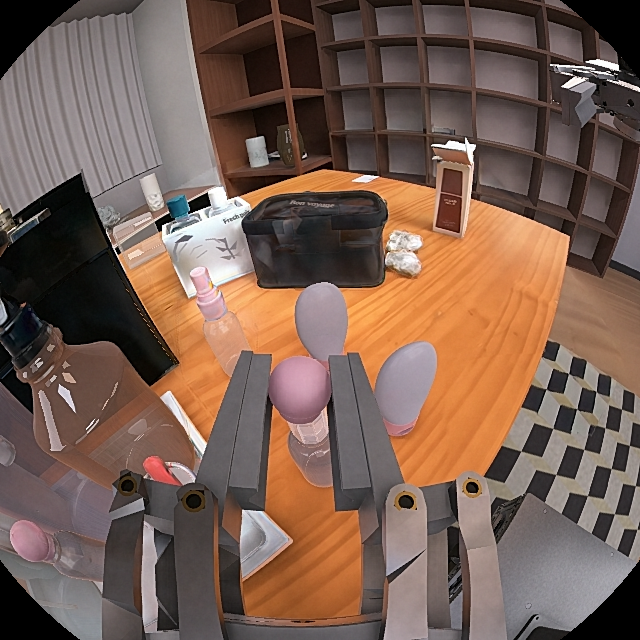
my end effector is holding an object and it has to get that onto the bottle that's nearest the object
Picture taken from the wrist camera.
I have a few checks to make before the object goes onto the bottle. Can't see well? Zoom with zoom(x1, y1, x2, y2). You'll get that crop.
zoom(260, 350, 360, 450)
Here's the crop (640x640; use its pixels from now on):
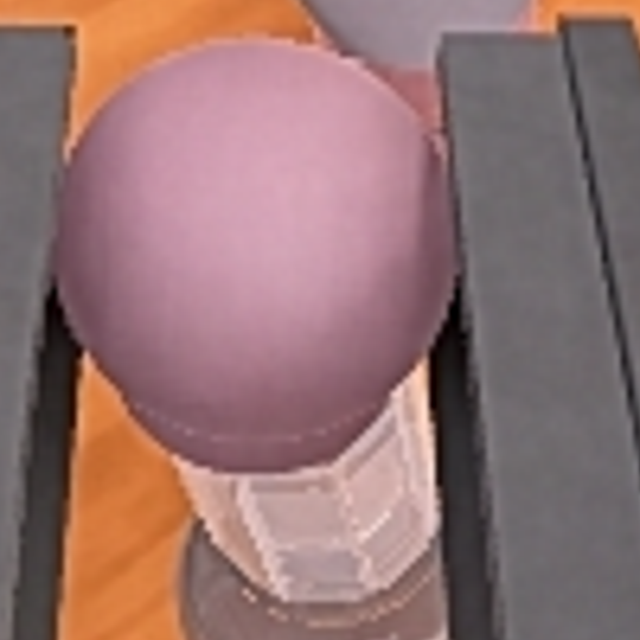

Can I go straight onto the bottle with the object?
Not yet. Swing the object's tail end 11° to the left, pivoting on its leading end. Shift the object 1.6 mm to the right. Then guide it straight on.
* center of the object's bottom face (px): (253, 355)
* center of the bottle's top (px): (284, 373)
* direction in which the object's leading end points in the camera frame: [-0.06, 0.78, 0.62]
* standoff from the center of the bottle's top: 2.7 mm
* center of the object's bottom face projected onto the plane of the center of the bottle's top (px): (260, 374)
